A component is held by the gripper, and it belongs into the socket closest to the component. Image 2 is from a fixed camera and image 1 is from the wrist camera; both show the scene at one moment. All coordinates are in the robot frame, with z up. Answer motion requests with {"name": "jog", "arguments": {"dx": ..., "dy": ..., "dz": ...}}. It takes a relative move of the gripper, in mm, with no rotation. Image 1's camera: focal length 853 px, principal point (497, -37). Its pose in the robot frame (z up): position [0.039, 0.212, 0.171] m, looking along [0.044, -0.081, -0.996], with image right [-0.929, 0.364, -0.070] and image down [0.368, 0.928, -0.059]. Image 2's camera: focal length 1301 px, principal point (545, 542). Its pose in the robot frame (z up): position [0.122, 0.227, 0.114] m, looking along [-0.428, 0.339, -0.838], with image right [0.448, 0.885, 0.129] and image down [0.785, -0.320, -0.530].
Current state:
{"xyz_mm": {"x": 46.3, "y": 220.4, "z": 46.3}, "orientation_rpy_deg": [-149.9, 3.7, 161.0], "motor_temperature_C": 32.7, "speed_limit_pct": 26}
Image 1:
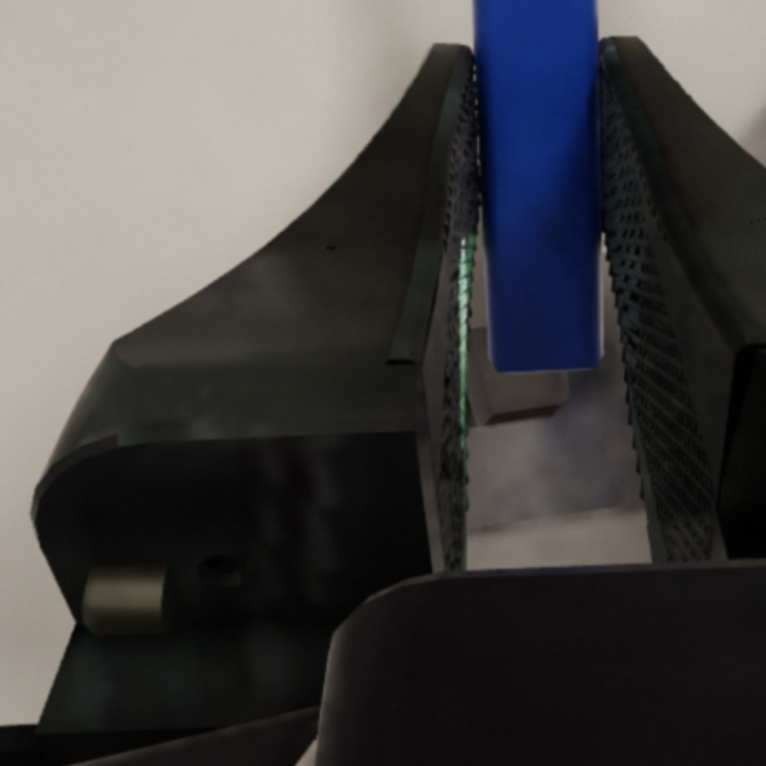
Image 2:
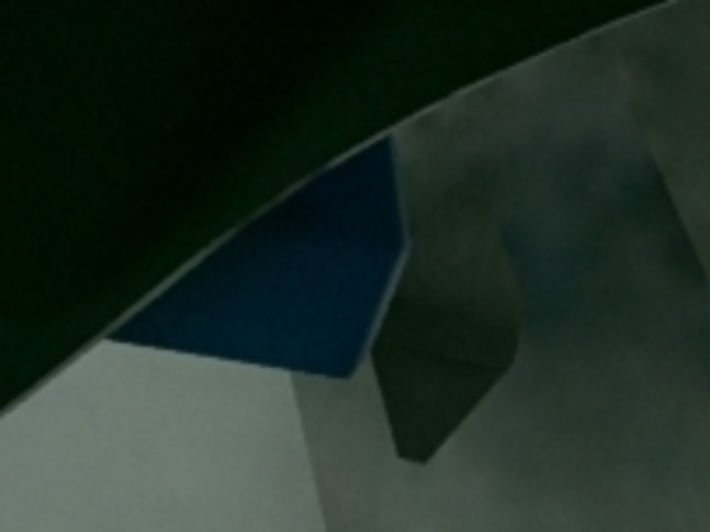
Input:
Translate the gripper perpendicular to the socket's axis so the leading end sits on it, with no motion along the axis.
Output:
{"name": "jog", "arguments": {"dx": 5.8, "dy": -1.1, "dz": 0.0}}
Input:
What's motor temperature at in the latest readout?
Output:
32.7 C
